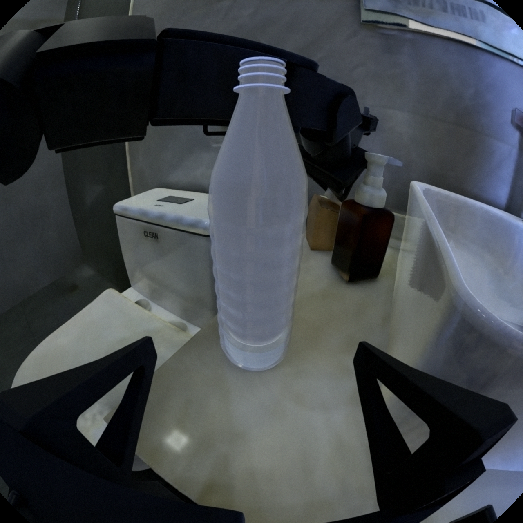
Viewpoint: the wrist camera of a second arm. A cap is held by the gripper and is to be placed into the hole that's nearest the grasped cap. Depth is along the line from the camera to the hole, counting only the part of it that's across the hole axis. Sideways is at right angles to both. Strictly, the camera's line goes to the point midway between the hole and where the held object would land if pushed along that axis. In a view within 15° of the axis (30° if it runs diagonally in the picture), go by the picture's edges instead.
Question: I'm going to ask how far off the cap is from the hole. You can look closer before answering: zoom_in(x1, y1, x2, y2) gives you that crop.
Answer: zoom_in(290, 160, 390, 260)
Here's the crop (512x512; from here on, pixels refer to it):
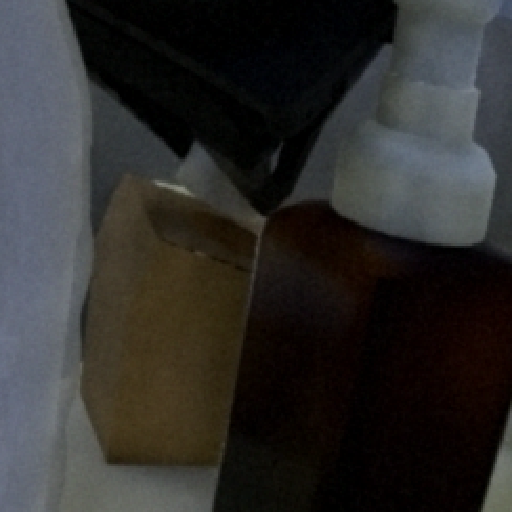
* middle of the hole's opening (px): (235, 236)
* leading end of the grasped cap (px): (215, 199)
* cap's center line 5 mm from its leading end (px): (222, 186)
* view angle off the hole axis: 74.9 degrees
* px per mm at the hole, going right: 3.1
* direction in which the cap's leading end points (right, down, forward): [-0.37, 0.77, 0.52]
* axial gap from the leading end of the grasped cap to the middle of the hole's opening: 6.4 mm
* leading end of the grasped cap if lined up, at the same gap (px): (243, 220)
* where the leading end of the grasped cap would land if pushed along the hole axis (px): (207, 215)

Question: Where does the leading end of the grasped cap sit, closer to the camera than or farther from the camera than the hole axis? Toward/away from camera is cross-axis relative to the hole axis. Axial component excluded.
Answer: farther

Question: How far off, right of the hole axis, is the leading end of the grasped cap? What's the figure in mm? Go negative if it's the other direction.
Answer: -11.0

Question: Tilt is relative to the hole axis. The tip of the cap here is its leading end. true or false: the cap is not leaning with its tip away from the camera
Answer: true

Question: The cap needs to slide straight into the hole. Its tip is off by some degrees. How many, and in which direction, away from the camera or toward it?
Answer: 3.9 degrees, toward the camera.
